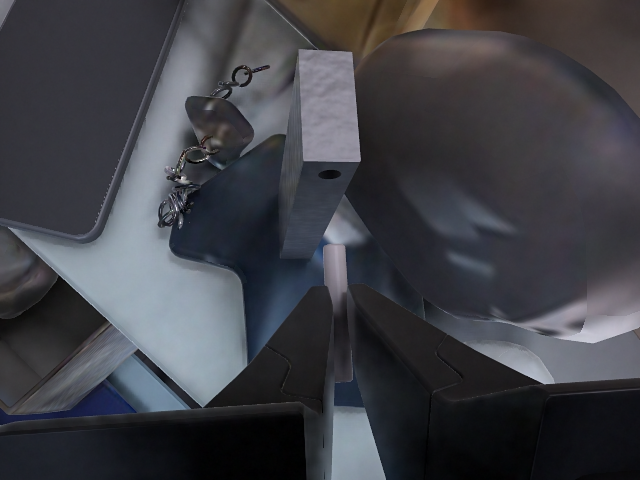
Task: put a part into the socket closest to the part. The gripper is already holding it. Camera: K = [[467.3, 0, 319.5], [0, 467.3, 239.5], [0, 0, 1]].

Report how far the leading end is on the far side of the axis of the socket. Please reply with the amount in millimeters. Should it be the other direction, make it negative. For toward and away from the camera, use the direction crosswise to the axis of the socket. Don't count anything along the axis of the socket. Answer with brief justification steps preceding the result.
Leading end at (333, 245), socket at (329, 174)
Gap along the axis ≈ 19.9 mm
Pushed straight in, it lands at (329, 172)
Its miss has a component of 2.6 px nearer to the camera
Scale that way ≈ 1.55 px/mm
Offset = 2.6 / 1.55 = 1.7 mm
Final answer: -1.7

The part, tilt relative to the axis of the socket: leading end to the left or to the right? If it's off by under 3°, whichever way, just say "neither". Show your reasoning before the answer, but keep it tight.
Leading end at (333, 245)
30 mm back along its center line: (340, 369)
If it were straight, that would be at (341, 369)
The difference has a component of 0.5 px to the left
At about 4.25 px/mm, that's 0.5 / 4.25 = 0.1 mm
Its tail end leans asin(0.1 / 30) = 0° that way
Final answer: neither

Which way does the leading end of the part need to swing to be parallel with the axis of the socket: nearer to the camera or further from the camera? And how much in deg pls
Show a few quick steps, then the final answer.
If it were straight, the part would be seen about 75° from end-on
It's seen about 79° from end-on
Its tail end leans 79 - 75 = 4° further from the camera, so its leading end points nearer to the camera
Final answer: 4° further
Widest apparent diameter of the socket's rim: 24 px
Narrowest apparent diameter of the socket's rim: 10 px
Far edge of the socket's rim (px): (329, 179)
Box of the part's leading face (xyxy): [322, 243, 344, 247]
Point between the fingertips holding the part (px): (334, 306)
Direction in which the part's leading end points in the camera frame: [-0.05, -0.98, 0.20]
